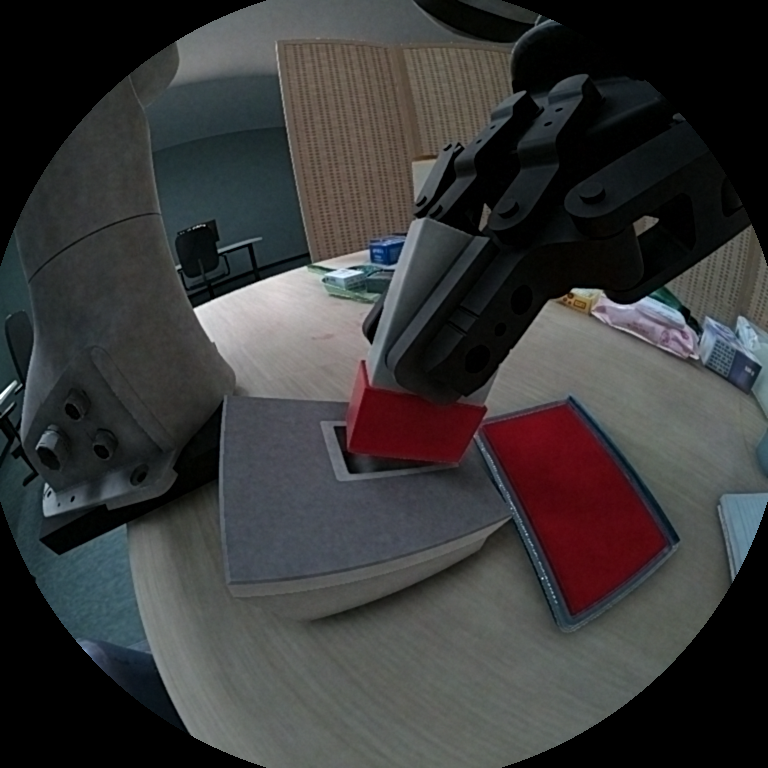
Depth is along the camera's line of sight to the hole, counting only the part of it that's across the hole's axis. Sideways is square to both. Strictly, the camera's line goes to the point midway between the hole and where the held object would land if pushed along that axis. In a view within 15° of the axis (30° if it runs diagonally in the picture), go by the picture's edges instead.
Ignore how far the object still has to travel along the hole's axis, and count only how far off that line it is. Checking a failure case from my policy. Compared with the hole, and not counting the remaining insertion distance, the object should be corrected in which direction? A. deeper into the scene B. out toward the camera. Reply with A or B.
A
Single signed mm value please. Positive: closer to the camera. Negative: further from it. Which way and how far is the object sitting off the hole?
1.2
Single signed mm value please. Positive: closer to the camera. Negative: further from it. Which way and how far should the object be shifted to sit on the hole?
-1.2
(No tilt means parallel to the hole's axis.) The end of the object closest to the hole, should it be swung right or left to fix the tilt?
It should be swung left.
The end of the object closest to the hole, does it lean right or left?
It leans right.
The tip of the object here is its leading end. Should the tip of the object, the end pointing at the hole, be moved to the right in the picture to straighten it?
No
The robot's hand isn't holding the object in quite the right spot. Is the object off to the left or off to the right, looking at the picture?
It's off to the right.
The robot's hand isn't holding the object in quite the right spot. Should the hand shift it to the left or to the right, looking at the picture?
It should shift it to the left.
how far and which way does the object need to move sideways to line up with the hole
1.6 mm left
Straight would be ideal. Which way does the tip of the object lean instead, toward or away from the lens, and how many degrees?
Toward the lens, 4°
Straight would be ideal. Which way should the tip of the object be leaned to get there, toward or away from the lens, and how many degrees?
Away from the lens, 4°
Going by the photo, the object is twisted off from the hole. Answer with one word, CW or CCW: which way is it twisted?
CW
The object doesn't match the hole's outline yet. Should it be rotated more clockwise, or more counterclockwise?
It should be rotated more counterclockwise.
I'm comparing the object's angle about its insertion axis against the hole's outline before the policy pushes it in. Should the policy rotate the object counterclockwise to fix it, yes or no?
Yes.
